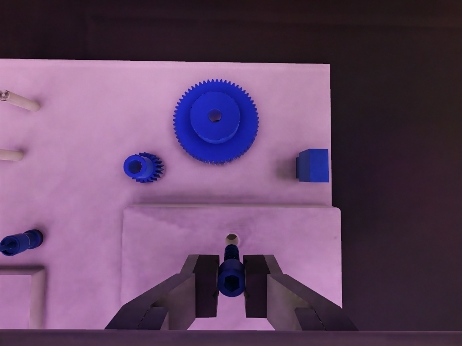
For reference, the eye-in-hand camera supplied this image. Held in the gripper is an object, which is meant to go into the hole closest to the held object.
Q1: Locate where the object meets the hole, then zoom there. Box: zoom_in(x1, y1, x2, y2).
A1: zoom_in(170, 190, 270, 290)
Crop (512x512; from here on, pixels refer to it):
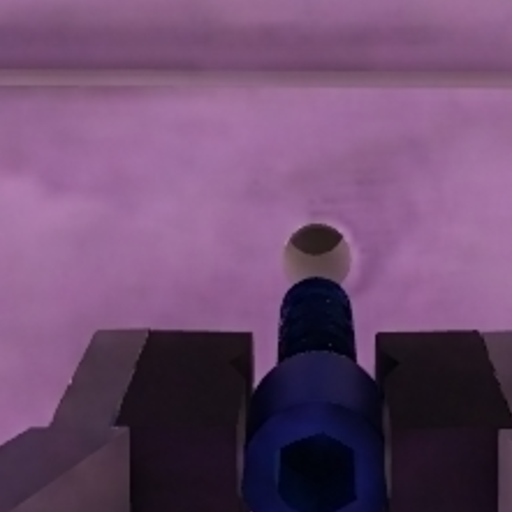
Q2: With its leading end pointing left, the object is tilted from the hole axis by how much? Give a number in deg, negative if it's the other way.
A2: -1.3
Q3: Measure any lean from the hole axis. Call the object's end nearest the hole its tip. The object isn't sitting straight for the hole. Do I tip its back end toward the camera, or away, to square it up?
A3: Toward
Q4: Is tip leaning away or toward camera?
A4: toward
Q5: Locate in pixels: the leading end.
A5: (315, 309)
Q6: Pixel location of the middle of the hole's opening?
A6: (316, 258)
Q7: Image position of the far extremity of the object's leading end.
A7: (317, 344)
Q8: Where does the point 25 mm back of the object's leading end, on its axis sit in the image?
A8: (314, 457)
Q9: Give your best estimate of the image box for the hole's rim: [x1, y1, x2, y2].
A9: [283, 224, 350, 292]
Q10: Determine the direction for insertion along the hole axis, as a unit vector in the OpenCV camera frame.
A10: [-0.01, 0.03, 1.00]
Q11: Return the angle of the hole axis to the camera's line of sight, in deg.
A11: 20.2 deg
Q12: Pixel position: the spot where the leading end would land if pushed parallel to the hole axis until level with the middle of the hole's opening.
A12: (314, 257)
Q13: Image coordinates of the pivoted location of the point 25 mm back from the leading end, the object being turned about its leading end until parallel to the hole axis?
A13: (320, 435)
